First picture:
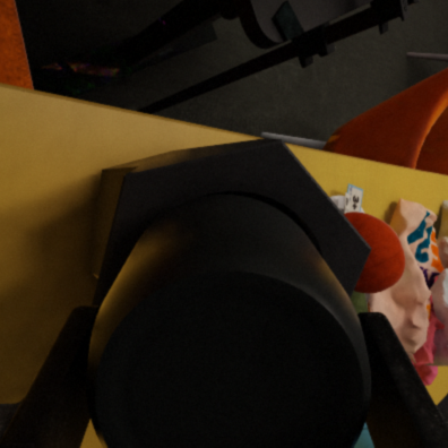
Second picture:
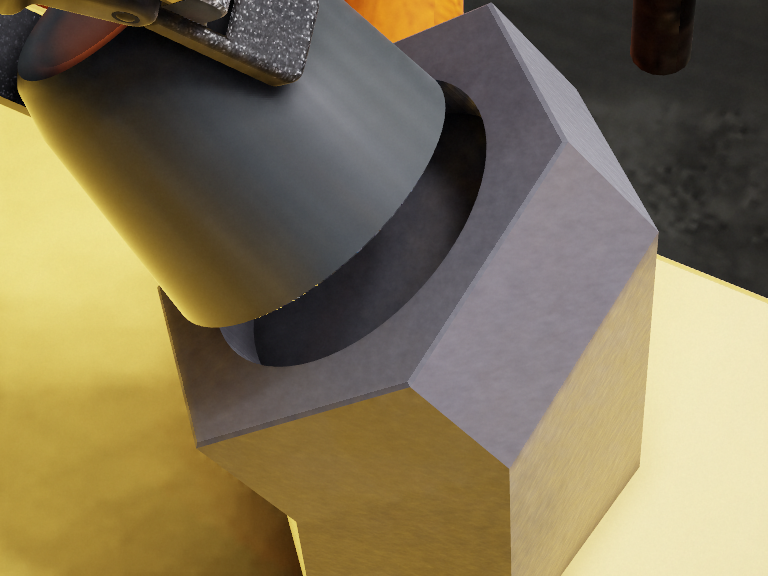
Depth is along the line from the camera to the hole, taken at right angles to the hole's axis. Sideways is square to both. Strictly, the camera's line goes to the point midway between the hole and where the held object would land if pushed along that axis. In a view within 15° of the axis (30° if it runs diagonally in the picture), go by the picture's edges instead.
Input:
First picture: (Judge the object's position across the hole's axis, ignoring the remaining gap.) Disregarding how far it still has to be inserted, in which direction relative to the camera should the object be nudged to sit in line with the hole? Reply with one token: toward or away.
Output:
away
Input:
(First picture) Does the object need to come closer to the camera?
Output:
No.
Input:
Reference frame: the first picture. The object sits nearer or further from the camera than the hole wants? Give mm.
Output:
Nearer, 0.9 mm.
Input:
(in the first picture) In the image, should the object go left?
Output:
No
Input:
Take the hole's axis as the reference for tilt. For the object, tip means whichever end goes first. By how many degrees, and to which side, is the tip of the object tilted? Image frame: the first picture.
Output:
3° to the right
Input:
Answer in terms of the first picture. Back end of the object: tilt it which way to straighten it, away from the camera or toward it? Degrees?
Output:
Away from the camera, 9°
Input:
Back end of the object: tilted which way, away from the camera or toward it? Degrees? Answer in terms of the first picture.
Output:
Toward the camera, 9°
